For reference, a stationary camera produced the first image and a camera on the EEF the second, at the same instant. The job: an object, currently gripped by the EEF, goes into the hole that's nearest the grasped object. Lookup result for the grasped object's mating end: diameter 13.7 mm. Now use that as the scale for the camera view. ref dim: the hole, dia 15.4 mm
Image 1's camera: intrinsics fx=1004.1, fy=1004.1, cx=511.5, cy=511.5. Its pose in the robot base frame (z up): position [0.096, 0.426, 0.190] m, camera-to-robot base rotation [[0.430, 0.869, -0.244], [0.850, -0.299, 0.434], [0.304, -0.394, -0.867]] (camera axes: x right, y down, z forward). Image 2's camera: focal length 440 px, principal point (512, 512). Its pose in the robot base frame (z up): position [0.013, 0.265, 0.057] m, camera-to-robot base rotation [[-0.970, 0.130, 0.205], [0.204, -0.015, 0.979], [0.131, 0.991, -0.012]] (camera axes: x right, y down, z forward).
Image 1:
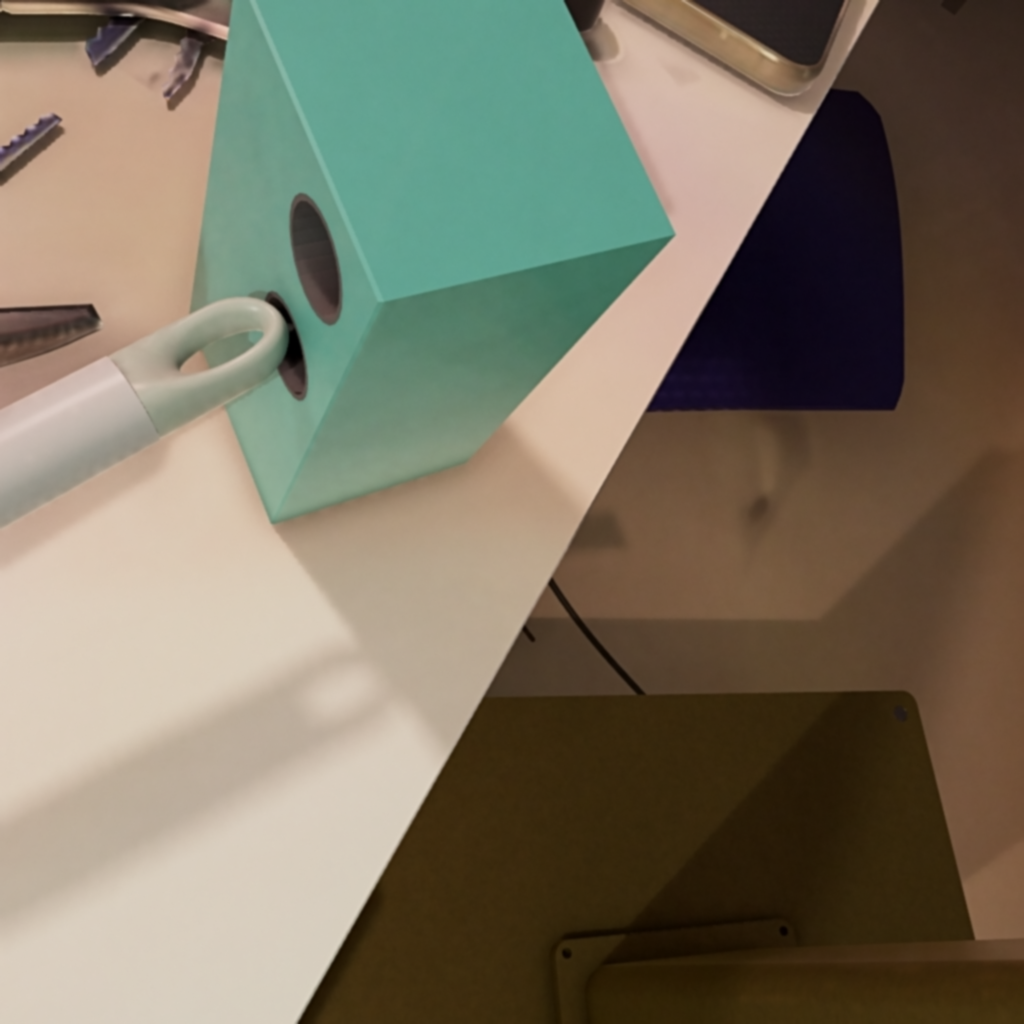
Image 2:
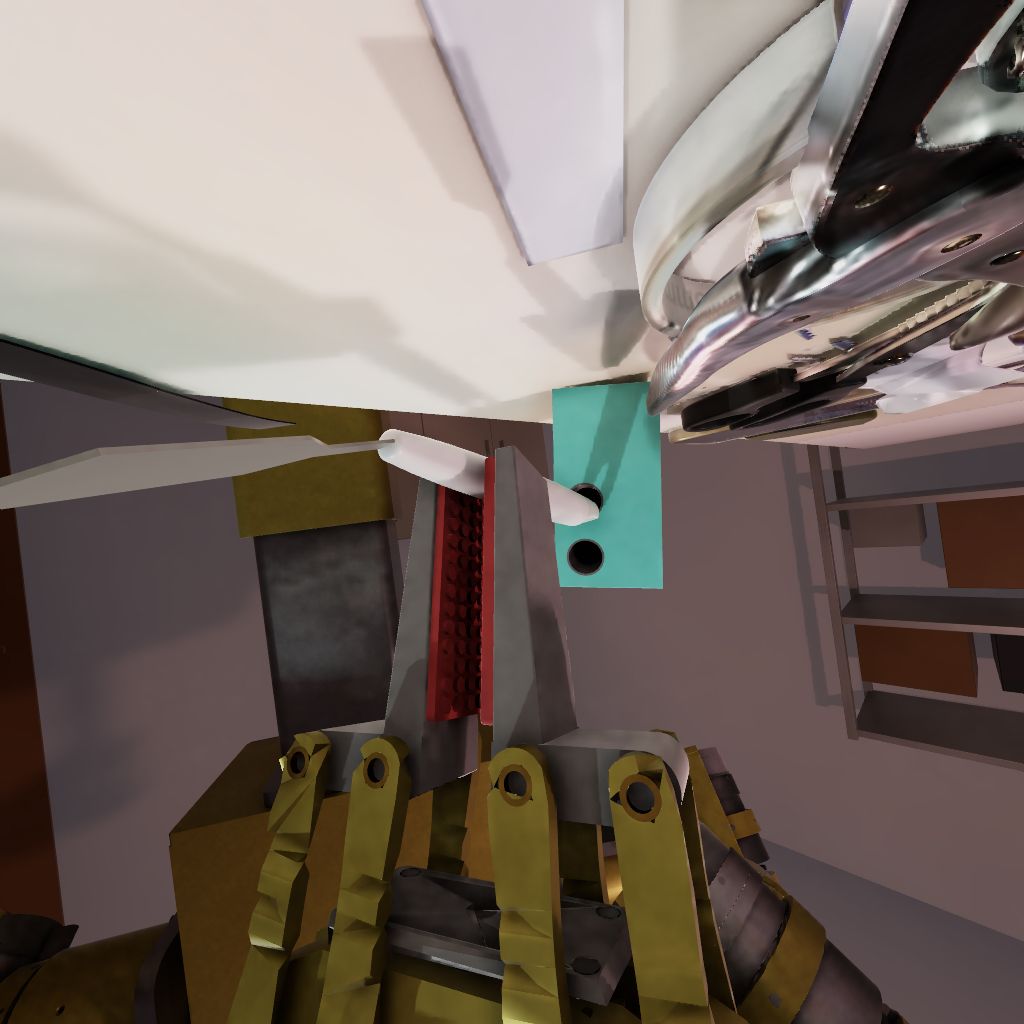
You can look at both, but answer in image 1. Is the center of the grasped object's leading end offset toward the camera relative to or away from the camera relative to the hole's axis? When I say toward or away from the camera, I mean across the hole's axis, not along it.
toward
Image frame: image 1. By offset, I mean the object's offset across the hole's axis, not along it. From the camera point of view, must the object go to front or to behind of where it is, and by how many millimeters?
To behind, 5.0 mm
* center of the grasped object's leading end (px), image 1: (282, 318)
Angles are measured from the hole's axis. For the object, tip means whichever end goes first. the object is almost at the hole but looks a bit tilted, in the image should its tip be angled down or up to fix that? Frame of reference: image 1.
its tip should be angled down.
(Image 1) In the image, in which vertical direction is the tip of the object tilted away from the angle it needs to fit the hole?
Up
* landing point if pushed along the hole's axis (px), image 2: (588, 514)
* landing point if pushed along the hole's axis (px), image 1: (287, 317)
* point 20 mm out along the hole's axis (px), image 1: (156, 377)
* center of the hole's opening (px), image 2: (584, 501)
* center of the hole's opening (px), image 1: (285, 346)
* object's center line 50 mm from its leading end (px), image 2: (552, 502)
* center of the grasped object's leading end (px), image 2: (588, 514)
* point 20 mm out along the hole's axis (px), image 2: (582, 500)
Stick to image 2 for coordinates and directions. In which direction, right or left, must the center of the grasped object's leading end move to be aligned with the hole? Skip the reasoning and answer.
left
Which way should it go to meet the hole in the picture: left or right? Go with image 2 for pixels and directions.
Left
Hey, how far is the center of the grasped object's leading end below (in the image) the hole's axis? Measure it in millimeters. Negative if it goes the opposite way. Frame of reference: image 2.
6.2
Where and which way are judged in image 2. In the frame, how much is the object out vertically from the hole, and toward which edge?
6.2 mm, toward the bottom edge
